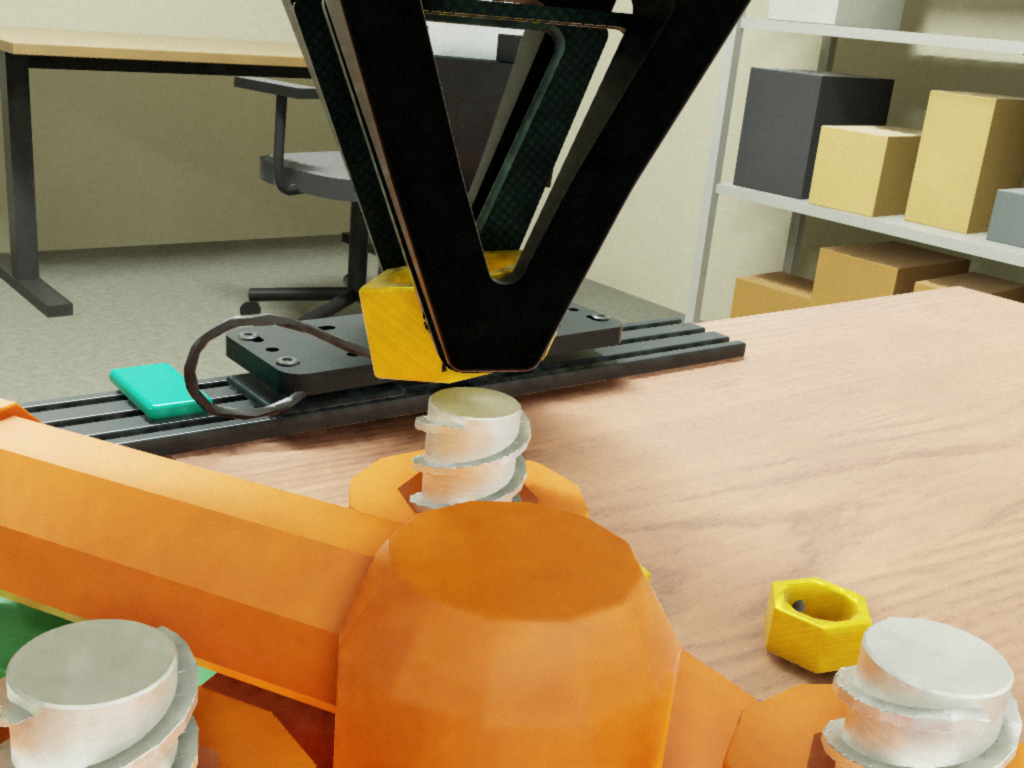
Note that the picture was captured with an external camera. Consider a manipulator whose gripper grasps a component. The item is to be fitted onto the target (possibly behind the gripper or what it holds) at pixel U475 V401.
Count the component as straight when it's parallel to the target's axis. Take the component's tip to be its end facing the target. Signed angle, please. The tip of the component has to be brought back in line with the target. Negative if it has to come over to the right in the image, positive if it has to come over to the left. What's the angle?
14°

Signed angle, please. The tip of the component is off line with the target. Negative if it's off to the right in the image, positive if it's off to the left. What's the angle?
-14°
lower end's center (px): [468, 357]

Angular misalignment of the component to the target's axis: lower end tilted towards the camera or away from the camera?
towards

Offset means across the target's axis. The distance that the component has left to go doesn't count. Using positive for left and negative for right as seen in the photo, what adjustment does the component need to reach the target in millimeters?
-1.8 mm

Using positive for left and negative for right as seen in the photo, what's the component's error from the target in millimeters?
+1.8 mm

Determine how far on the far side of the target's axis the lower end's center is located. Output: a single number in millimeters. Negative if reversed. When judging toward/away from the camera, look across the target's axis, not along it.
6.5
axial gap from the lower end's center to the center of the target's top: 5.8 mm
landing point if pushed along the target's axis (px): [466, 388]
